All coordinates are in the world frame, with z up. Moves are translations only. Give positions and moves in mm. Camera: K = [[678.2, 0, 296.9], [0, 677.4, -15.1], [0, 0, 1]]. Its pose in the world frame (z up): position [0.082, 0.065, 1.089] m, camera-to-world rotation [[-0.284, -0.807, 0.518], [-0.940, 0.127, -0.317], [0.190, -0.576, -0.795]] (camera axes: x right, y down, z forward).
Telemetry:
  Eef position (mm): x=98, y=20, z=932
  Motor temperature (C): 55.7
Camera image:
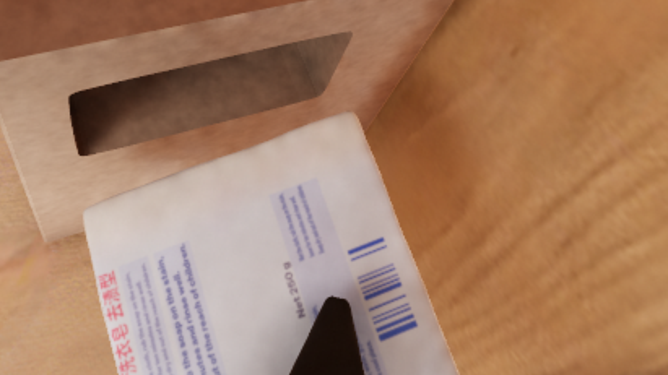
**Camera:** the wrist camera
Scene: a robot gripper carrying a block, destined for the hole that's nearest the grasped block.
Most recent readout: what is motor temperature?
55.7 C
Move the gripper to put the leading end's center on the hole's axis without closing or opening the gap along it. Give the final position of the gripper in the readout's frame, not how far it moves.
x=98, y=20, z=943
